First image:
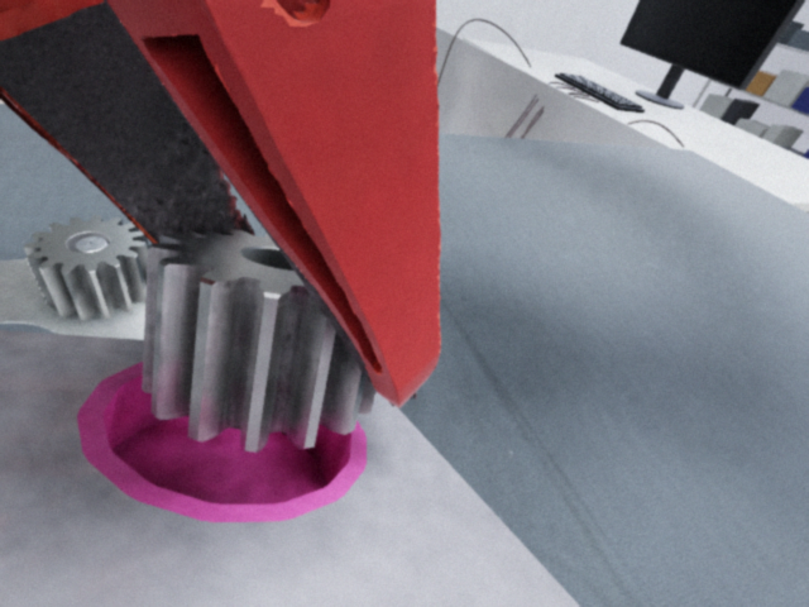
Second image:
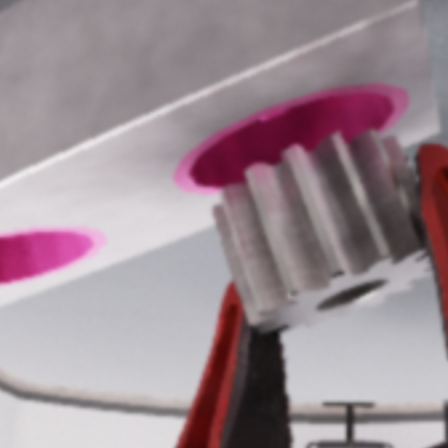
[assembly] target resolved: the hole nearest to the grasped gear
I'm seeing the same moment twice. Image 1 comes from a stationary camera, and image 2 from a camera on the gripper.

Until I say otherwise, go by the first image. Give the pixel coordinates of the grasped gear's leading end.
[268, 382]
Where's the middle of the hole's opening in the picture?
[242, 417]
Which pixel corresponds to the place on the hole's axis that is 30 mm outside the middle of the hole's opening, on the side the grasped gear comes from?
[284, 277]
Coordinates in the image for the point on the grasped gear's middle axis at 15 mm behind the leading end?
[278, 312]
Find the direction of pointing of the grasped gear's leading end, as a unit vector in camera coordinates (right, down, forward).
[-0.22, 0.93, 0.29]
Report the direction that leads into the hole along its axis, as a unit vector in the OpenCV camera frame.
[-0.34, 0.91, 0.23]
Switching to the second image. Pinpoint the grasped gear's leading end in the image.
[308, 183]
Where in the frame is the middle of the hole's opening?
[293, 145]
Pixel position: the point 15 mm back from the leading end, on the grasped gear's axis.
[333, 247]
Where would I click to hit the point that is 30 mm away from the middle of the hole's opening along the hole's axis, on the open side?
[344, 280]
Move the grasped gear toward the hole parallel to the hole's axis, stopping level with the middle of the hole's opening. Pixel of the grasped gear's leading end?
[295, 148]
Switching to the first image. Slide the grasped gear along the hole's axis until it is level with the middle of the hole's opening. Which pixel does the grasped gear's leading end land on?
[257, 417]
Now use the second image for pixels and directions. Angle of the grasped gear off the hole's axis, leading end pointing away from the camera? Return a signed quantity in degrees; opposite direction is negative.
8
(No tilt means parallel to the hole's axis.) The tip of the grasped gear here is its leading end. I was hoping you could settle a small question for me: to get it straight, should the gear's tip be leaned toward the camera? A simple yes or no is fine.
Yes
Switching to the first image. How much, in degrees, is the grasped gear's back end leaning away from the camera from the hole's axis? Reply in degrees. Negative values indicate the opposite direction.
-2
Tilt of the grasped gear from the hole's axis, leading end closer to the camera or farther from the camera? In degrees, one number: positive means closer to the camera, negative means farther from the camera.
-2
